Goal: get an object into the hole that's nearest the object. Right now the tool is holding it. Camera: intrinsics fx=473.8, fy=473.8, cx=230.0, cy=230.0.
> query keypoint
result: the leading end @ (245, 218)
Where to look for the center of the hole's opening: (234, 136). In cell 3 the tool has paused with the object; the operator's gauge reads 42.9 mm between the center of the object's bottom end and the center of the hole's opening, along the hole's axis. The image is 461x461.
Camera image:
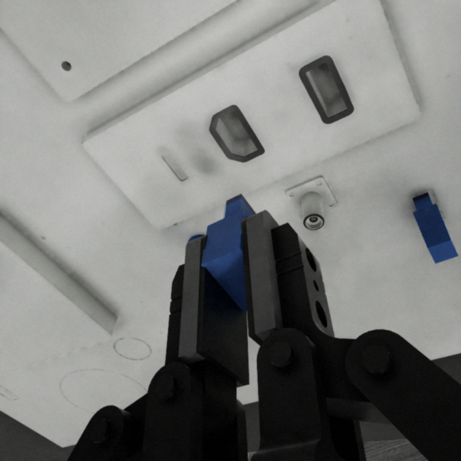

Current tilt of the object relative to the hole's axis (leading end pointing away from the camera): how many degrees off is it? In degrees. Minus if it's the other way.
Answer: 0.9
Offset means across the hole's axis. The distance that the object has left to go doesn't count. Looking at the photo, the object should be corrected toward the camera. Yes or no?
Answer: Yes
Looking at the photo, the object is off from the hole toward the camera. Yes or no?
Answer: No
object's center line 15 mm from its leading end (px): (243, 251)
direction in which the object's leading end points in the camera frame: [0.06, -0.65, 0.76]
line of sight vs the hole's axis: 30.3°
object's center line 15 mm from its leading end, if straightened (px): (243, 252)
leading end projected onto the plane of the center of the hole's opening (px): (250, 145)
